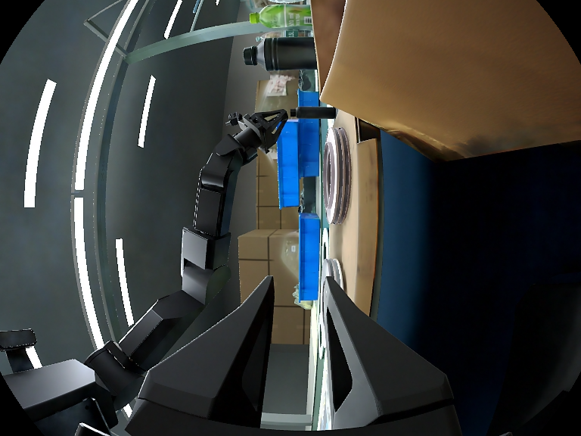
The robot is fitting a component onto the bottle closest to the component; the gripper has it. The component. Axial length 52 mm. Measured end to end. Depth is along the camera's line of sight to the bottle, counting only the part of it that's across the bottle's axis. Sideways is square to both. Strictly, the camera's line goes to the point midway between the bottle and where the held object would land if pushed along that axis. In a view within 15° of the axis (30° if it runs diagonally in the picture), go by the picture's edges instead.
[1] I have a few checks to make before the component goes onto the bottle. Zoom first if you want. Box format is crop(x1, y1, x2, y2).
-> crop(240, 80, 340, 180)
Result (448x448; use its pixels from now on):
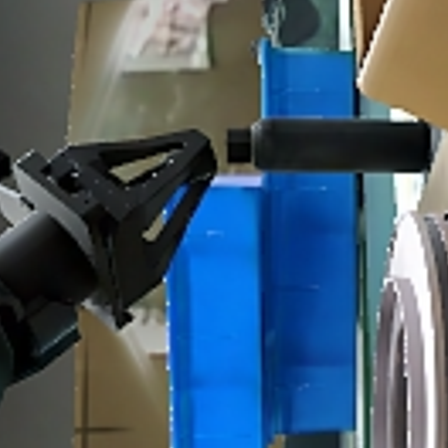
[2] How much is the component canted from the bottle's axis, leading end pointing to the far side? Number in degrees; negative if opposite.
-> 19
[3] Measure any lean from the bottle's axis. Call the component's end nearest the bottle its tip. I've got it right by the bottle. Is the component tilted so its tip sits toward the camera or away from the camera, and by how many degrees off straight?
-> Tip away from the camera, 19°
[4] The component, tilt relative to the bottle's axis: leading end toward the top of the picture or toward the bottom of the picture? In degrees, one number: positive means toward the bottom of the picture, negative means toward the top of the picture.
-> -20
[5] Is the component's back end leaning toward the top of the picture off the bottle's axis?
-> No
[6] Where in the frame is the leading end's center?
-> (208, 152)
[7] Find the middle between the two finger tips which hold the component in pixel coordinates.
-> (205, 152)
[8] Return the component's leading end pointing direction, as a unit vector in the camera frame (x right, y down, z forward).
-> [0.89, -0.44, 0.08]
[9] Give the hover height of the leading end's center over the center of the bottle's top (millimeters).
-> 11.3
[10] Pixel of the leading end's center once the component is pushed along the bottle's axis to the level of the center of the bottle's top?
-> (228, 151)
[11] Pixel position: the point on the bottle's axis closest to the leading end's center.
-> (206, 146)
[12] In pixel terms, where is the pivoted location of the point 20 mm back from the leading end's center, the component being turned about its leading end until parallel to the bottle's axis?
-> (173, 153)
